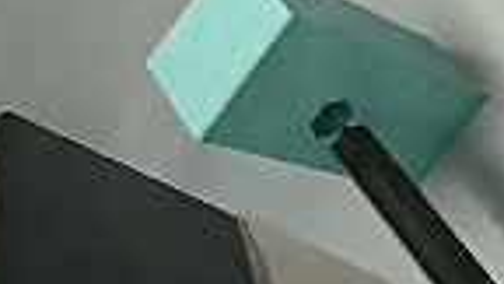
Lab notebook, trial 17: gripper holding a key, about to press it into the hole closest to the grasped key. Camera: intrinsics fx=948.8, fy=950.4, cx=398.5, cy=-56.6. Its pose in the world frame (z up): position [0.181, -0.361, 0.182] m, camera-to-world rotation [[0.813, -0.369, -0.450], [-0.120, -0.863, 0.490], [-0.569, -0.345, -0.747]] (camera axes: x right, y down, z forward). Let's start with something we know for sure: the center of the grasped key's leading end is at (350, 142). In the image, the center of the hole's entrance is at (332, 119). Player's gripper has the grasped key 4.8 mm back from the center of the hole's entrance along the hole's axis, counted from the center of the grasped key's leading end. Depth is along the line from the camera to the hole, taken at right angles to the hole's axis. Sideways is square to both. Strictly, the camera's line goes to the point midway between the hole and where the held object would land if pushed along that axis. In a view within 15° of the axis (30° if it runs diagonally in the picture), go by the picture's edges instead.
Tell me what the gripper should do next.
Move the key 0.003 m toward the camera. Then slide it straight in.
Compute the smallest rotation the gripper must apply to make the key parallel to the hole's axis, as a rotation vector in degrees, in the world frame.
[1, 0, 0]
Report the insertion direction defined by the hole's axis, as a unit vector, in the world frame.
[-0.56, 0.83, 0.00]
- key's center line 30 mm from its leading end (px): (442, 257)
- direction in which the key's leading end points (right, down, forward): [-0.55, -0.50, 0.67]
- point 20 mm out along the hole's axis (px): (389, 190)
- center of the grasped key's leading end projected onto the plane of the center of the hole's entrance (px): (337, 125)
